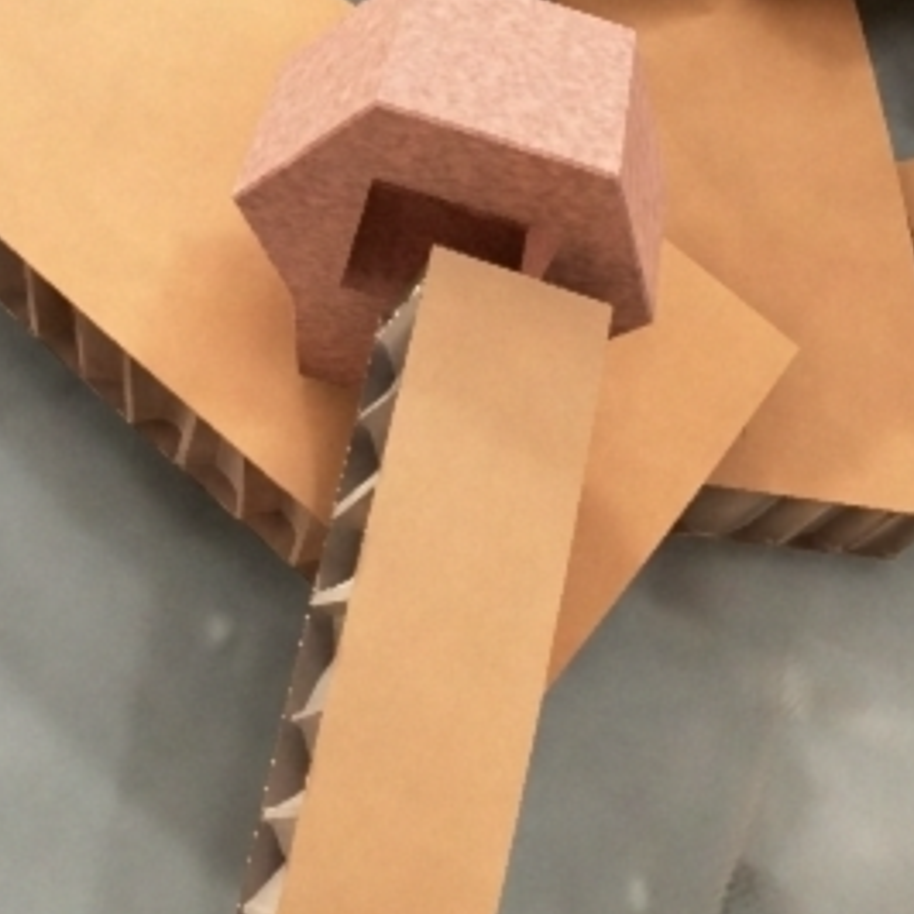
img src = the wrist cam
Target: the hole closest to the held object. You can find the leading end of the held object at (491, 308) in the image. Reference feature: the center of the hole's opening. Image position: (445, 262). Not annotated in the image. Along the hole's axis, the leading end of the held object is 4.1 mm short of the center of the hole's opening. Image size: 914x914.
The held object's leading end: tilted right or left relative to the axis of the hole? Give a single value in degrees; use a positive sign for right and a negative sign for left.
1

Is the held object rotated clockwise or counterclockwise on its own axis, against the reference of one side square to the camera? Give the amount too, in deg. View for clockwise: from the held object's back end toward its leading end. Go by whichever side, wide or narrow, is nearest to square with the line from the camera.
15° clockwise

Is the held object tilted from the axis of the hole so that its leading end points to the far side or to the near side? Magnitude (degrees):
10° to the near side

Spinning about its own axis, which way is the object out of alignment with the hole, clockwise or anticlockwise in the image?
It's out clockwise.

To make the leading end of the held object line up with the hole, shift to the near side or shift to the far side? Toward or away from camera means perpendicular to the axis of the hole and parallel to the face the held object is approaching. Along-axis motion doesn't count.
near side

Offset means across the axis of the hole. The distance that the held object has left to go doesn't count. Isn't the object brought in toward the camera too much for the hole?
No

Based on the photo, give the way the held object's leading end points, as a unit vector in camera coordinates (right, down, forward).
[0.21, -0.92, 0.32]

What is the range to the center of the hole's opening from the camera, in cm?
17.0 cm

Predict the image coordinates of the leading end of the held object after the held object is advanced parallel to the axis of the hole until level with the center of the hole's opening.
(496, 285)

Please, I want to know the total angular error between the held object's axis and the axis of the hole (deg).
10
